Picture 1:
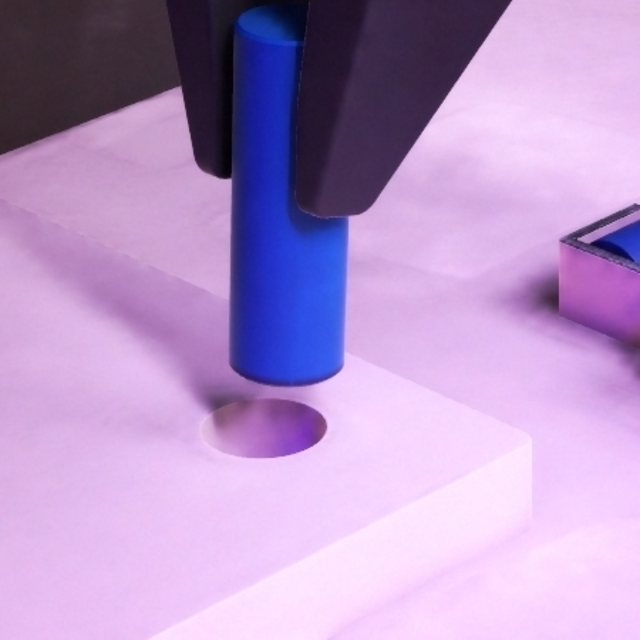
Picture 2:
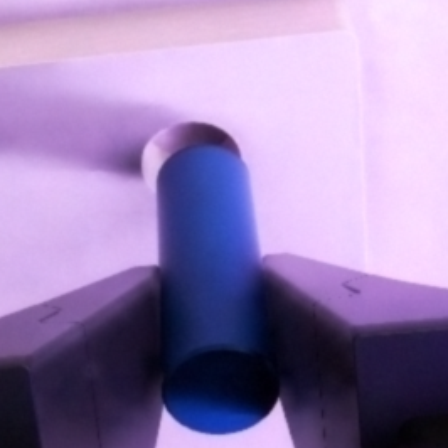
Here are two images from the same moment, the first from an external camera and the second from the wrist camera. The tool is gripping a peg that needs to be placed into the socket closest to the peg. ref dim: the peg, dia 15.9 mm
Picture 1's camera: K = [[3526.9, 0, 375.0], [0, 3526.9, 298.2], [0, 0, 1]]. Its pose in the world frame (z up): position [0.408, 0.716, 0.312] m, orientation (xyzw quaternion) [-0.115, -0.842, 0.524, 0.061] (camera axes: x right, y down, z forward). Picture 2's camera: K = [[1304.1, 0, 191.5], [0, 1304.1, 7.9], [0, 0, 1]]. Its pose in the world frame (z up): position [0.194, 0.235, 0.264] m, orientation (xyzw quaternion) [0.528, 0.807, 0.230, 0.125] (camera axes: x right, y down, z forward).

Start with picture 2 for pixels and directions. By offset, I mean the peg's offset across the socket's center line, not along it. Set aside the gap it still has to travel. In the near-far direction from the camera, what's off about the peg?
It's too near the camera.
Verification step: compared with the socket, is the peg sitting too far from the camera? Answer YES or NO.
NO
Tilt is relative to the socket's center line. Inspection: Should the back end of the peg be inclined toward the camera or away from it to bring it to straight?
The back end should be inclined 4° away from the camera.
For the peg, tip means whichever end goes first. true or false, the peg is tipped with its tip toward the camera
false
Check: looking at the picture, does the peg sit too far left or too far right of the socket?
Too far right
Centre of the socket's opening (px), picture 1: (263, 427)
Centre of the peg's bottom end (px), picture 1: (286, 364)
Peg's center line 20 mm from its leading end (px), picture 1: (289, 229)
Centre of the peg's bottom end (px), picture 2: (203, 182)
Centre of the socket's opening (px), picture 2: (191, 163)
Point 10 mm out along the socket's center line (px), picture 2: (193, 199)
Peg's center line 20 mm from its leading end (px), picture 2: (209, 256)
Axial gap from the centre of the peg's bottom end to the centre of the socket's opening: 9.4 mm
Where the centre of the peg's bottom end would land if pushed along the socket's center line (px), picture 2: (200, 149)
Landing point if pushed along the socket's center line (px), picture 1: (288, 424)
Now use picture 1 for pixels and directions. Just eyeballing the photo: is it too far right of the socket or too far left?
It's too far right.
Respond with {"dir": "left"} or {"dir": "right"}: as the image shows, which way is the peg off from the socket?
{"dir": "right"}
